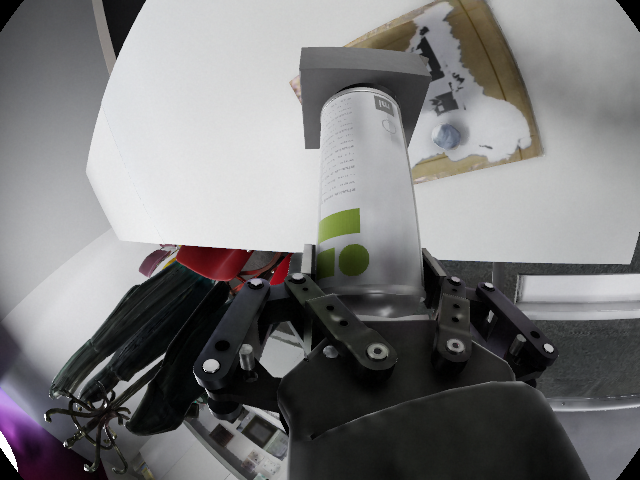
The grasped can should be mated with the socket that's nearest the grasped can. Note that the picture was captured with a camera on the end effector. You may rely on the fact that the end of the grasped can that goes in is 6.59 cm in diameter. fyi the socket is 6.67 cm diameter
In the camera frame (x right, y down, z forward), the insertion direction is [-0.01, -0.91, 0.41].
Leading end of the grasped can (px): (360, 118)
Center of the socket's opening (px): (363, 114)
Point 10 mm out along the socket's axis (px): (365, 121)
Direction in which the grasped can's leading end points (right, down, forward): [0.04, -0.94, 0.35]
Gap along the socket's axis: 1.6 cm
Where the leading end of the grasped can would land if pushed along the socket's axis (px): (358, 107)
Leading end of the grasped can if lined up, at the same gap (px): (365, 125)
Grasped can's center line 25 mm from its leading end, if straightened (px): (364, 139)

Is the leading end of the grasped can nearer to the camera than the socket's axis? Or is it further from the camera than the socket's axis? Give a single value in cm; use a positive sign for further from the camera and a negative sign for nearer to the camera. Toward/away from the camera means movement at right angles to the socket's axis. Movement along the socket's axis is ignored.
-0.8

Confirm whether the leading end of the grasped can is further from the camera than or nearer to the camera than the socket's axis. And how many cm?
0.8 cm nearer

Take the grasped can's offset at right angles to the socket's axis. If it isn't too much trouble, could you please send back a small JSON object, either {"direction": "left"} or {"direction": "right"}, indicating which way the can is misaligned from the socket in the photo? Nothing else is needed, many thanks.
{"direction": "left"}

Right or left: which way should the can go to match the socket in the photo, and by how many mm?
Right, 3 mm

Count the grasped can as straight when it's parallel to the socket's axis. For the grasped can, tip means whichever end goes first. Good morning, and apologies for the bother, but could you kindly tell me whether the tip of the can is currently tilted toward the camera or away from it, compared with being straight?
Toward

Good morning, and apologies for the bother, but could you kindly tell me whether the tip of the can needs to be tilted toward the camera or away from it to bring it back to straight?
Away

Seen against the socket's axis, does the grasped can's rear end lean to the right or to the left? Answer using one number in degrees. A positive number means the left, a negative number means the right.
3

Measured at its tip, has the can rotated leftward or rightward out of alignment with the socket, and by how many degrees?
Rightward, 3°
